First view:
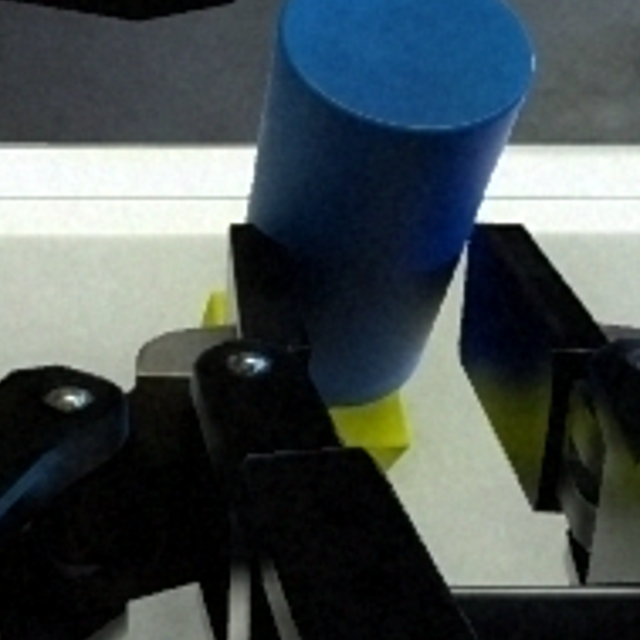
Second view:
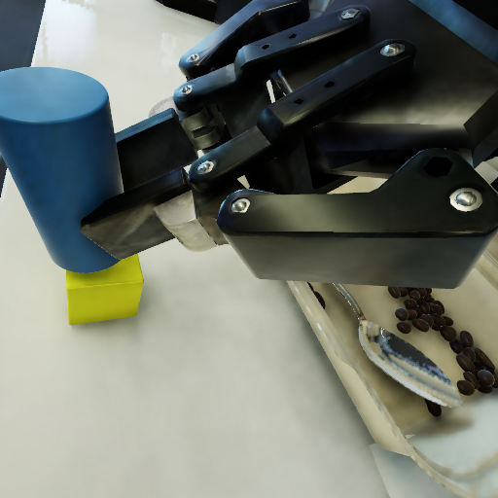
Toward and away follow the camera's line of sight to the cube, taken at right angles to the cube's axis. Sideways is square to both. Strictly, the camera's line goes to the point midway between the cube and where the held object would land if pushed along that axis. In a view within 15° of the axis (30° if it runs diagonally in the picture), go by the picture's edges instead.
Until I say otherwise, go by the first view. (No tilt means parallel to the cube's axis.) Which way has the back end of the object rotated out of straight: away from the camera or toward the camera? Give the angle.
Away from the camera, 7.9°

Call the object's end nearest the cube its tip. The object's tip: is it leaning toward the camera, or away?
toward

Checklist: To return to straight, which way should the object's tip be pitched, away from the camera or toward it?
The tip should be pitched 7.9° away from the camera.

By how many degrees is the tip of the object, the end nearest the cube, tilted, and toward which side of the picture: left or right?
6.4° to the right

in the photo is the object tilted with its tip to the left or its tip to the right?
right

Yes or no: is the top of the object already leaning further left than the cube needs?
yes

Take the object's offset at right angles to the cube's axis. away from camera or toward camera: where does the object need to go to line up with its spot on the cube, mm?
toward camera, 5.1 mm
